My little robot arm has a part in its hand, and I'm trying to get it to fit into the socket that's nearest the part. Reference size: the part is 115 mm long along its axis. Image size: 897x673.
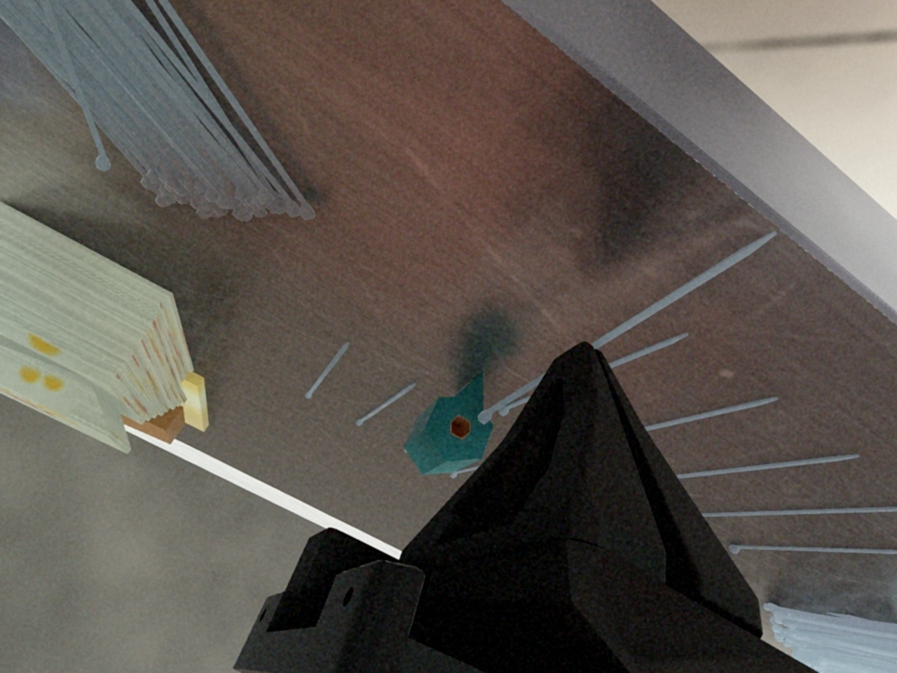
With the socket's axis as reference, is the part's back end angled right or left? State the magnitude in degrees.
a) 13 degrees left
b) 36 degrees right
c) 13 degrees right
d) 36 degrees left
c
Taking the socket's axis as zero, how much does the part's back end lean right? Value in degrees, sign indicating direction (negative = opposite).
13
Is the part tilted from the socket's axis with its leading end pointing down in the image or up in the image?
Down
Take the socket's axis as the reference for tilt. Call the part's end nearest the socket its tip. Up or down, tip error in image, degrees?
Down 8°
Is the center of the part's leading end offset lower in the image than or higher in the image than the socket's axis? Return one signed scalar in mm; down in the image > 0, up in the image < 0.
2.7
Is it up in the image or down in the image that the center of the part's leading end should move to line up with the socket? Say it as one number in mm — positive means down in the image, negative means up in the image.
-2.7
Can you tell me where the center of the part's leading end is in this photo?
(480, 419)
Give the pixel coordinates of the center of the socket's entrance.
(460, 427)
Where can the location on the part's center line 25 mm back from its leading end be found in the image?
(520, 394)
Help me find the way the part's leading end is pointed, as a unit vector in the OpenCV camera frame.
[-0.52, 0.48, 0.71]
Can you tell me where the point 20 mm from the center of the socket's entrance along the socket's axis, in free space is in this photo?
(477, 415)
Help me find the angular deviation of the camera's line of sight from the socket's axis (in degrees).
24
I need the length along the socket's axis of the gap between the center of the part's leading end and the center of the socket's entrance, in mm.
23.7
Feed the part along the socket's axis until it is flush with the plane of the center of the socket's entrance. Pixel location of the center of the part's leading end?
(459, 433)
